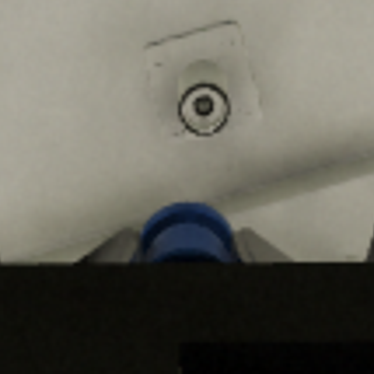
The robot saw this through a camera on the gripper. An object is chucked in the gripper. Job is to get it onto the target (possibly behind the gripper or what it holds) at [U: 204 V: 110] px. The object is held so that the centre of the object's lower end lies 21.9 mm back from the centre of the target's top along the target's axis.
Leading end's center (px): (186, 253)
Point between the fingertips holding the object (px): (182, 257)
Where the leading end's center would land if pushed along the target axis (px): (186, 194)

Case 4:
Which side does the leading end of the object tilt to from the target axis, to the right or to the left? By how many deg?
Hard to tell from this view: somewhere between 13° left and 17° right. A closer look or another angle would help.

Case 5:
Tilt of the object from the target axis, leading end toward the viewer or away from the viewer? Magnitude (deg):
Unclear from this view: probably between 22° toward and 8° away. A closer look or another angle would help.

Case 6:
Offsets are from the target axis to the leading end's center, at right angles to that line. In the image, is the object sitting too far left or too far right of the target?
Left

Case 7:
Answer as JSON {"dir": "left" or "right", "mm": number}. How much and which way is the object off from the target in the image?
{"dir": "left", "mm": 3}

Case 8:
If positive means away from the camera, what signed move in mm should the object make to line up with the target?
-13 mm

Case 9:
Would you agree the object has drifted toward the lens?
No
